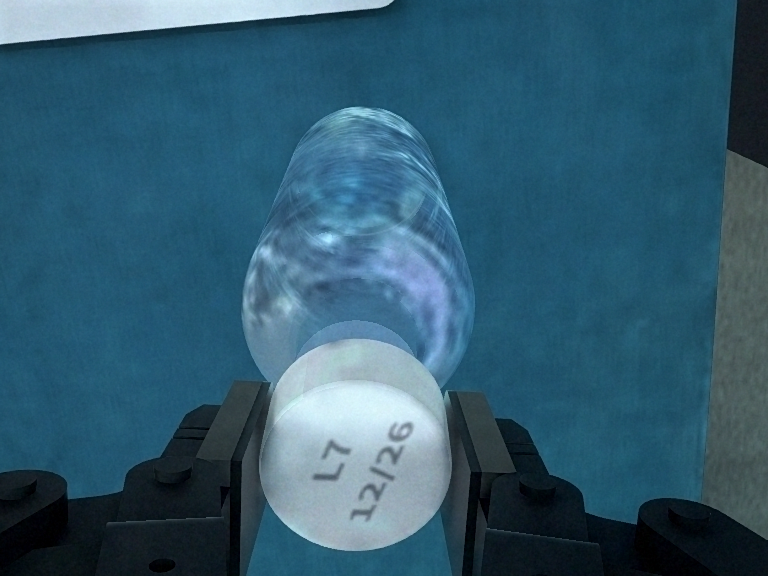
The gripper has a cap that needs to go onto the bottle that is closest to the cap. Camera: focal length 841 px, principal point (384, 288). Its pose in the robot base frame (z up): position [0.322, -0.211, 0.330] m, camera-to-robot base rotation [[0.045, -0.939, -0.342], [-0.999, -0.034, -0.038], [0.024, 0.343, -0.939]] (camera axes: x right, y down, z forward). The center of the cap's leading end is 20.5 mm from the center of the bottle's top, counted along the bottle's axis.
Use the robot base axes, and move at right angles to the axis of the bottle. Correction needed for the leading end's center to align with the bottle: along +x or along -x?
-x
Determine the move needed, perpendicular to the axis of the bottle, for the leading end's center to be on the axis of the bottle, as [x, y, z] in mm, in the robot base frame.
[-1.9, 0.3, 0.0]
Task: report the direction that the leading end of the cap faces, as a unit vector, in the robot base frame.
[-0.02, -0.01, -1.00]
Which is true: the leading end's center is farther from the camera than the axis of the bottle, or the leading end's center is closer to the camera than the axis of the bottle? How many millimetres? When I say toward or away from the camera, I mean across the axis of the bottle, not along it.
closer, 1.9 mm
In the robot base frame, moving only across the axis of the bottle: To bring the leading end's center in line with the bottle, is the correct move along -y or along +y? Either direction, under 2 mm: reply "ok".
ok
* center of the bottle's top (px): (356, 379)
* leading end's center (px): (357, 419)
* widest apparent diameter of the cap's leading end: 177 px
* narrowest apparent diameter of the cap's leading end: 158 px
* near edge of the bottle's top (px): (356, 320)
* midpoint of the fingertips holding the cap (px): (356, 449)
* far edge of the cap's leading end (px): (356, 496)
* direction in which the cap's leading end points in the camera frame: [-0.02, -0.32, 0.95]
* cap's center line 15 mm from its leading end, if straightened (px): (357, 464)
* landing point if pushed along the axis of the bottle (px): (358, 370)
